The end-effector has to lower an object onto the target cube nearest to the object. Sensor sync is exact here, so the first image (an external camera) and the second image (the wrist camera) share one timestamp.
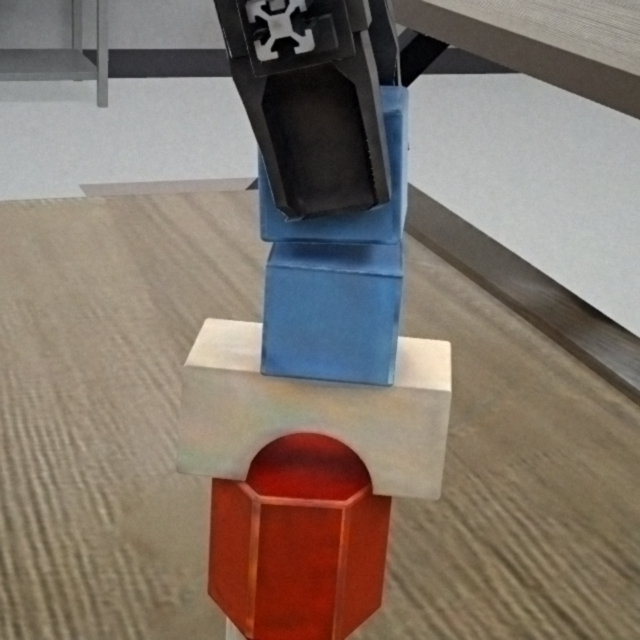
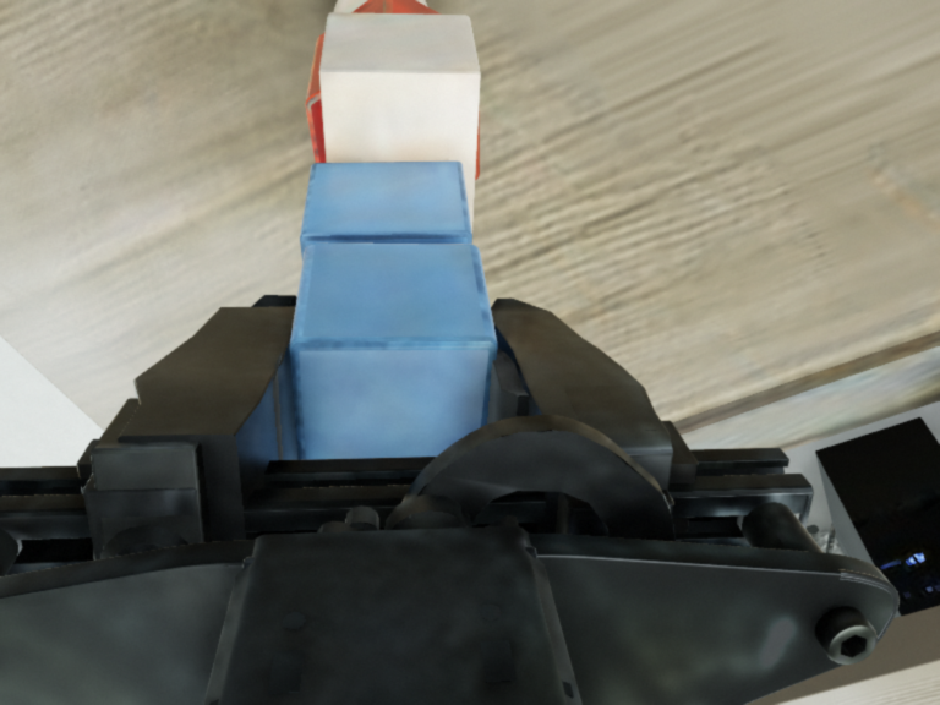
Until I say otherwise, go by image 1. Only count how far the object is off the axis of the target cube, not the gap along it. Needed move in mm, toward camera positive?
1 mm

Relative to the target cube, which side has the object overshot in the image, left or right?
Left

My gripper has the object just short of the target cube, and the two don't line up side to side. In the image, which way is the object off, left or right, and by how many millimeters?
Left, 1 mm

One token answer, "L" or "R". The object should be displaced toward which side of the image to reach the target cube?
R

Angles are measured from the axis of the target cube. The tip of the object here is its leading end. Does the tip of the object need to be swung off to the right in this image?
No.

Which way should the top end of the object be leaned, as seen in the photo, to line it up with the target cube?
Right

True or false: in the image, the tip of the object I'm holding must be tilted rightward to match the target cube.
False
